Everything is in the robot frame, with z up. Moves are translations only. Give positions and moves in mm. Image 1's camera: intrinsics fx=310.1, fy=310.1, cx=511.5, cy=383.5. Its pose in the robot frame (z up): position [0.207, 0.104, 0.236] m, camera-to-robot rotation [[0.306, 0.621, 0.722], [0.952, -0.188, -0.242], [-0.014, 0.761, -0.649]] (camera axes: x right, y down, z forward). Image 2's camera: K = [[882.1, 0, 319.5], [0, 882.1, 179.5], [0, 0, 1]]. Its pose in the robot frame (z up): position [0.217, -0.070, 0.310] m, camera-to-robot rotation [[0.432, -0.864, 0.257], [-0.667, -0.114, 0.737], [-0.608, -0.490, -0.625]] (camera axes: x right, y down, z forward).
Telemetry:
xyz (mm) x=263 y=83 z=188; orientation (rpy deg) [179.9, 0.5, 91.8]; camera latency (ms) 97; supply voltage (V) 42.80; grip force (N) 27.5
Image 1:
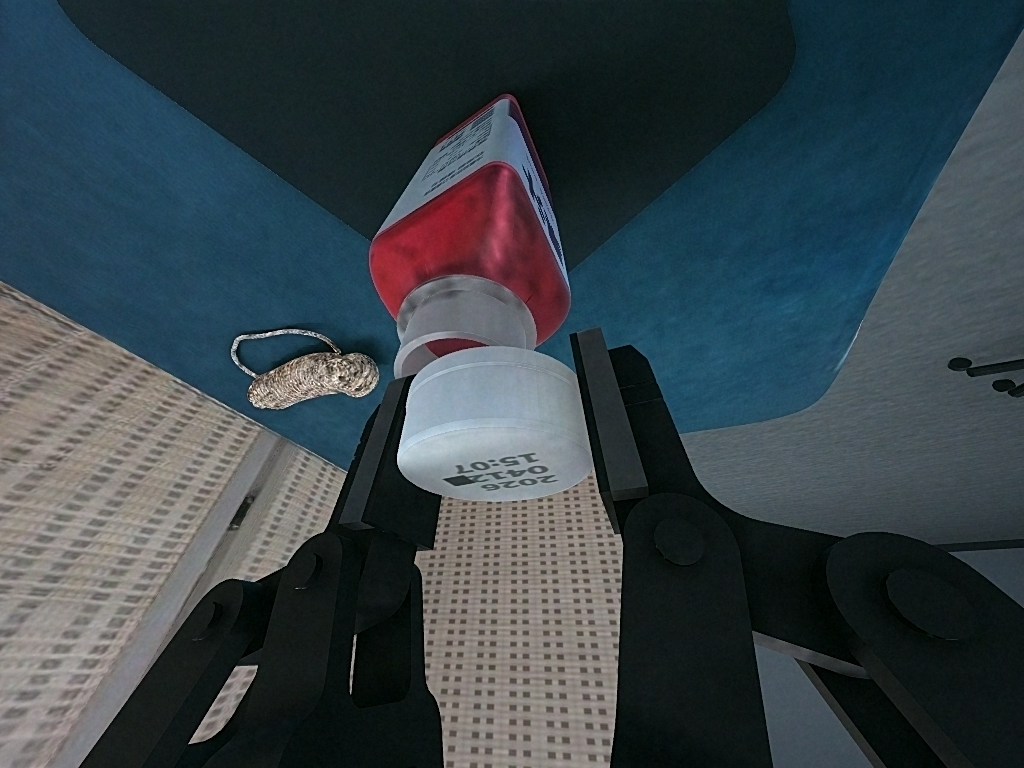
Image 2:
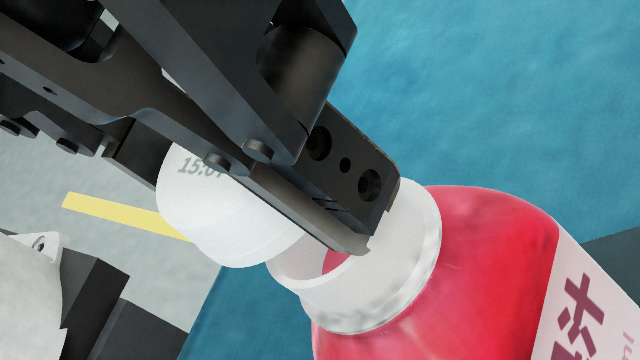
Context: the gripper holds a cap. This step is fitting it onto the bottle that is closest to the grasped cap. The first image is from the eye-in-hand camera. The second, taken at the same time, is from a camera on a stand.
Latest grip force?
27.5 N
